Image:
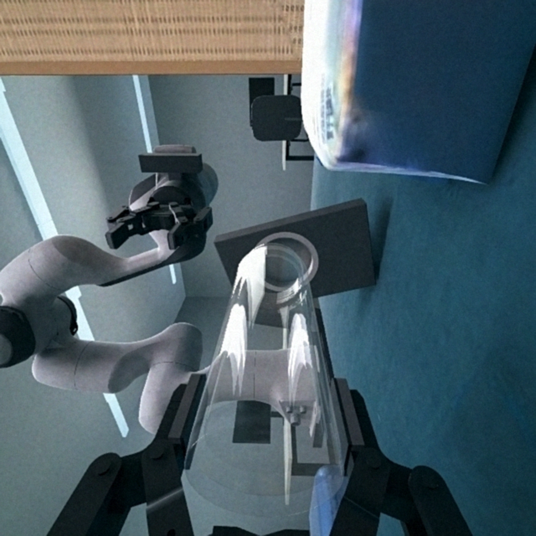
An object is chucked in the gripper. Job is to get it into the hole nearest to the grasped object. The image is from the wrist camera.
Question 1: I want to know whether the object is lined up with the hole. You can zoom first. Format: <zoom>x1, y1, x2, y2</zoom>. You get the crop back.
<zoom>90, 200, 420, 530</zoom>
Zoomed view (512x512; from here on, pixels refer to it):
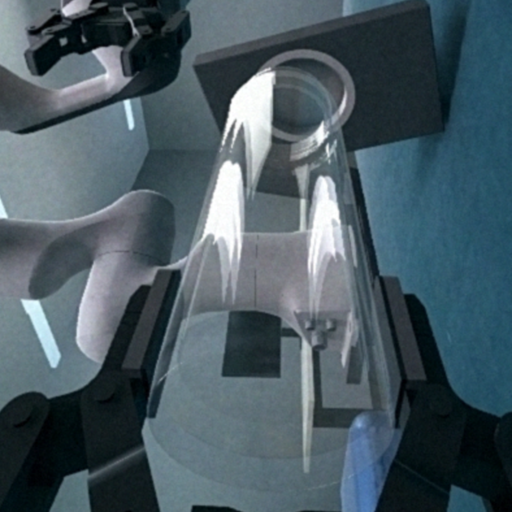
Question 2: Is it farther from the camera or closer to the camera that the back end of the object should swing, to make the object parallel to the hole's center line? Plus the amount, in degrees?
3° farther
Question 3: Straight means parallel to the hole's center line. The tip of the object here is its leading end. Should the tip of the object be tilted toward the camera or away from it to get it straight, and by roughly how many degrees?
Toward the camera, 3°
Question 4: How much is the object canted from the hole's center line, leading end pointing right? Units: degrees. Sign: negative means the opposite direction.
1
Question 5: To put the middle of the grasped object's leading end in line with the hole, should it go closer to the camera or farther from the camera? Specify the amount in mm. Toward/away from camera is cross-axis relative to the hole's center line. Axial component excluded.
4.9 mm farther
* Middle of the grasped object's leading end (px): [284, 108]
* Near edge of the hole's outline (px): [301, 57]
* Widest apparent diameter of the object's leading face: 91 px
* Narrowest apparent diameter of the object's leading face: 81 px
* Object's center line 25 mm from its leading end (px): [283, 127]
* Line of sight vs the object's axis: 27°
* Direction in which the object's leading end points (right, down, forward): [0.03, -0.44, 0.90]
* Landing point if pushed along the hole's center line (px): [284, 92]
